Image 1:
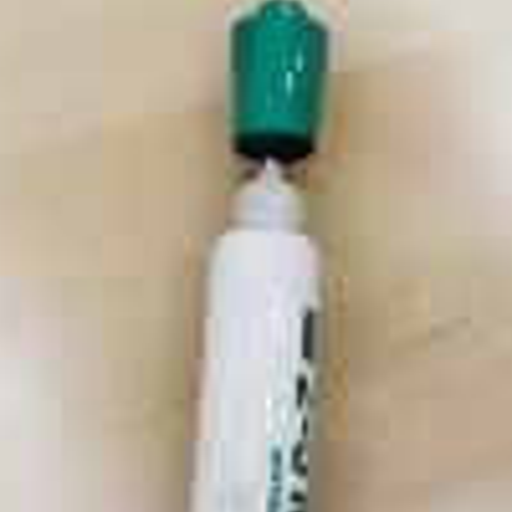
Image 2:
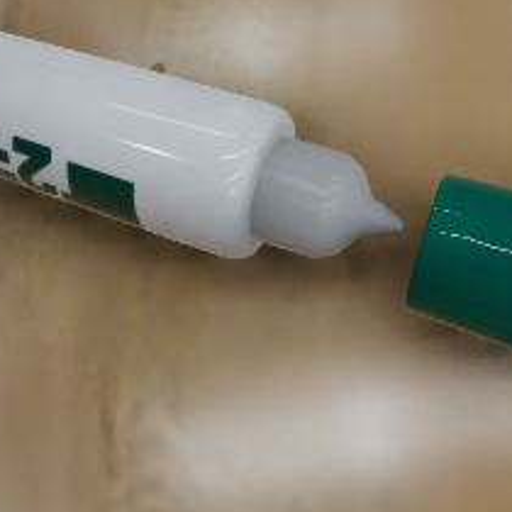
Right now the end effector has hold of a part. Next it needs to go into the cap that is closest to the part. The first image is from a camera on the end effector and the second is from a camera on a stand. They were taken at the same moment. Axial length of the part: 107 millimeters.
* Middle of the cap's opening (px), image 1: (274, 147)
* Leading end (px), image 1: (271, 159)
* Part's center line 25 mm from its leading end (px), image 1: (263, 302)
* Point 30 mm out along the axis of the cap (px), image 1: (264, 317)
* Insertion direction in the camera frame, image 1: [0.08, -0.88, 0.46]
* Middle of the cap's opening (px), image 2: (425, 240)
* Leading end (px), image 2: (402, 227)
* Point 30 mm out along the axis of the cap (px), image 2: (172, 163)
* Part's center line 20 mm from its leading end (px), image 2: (229, 174)
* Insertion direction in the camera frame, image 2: [0.94, 0.28, -0.17]
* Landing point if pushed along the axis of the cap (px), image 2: (427, 234)
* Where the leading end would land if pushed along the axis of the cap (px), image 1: (272, 145)
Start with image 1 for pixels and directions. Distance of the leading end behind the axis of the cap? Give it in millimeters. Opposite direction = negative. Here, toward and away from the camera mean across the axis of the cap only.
-1
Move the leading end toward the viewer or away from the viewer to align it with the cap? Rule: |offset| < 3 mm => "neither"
neither
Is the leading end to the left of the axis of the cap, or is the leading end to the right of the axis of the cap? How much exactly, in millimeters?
0 mm
